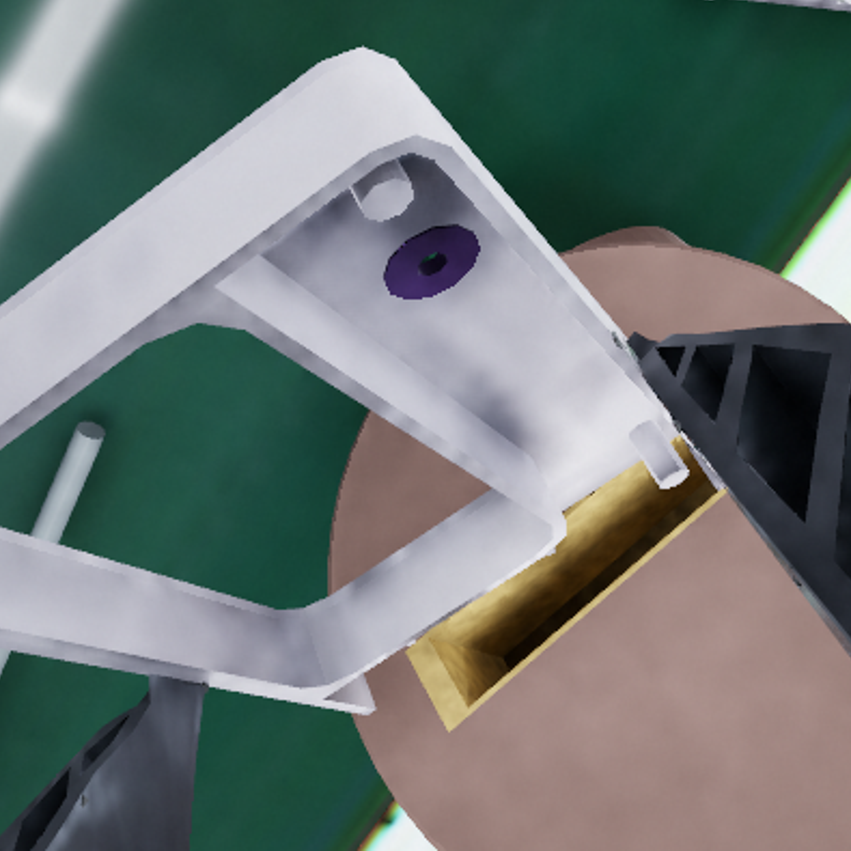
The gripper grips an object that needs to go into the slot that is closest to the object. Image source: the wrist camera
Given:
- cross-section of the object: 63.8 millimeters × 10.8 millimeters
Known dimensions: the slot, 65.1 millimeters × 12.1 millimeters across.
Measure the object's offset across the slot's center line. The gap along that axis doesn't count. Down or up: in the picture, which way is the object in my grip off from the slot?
down
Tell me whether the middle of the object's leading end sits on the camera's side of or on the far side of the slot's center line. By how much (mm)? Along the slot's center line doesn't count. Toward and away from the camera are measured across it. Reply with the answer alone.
far side, 3.3 mm
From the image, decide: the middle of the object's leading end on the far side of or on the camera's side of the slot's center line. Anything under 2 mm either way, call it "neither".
far side
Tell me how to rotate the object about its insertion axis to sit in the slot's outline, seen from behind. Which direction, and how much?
Counterclockwise, 8 degrees
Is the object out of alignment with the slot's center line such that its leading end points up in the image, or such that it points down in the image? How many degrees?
down, 1 degree
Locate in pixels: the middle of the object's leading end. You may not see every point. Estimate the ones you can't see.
(528,566)
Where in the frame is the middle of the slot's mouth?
(601,538)
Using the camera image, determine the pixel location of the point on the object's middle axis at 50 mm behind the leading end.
(357,475)
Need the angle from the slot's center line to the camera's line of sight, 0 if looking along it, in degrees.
21 degrees
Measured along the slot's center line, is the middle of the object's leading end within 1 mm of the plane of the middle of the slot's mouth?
no
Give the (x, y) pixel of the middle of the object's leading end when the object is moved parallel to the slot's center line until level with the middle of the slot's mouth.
(561,581)
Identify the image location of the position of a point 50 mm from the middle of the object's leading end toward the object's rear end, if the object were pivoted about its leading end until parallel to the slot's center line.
(352,485)
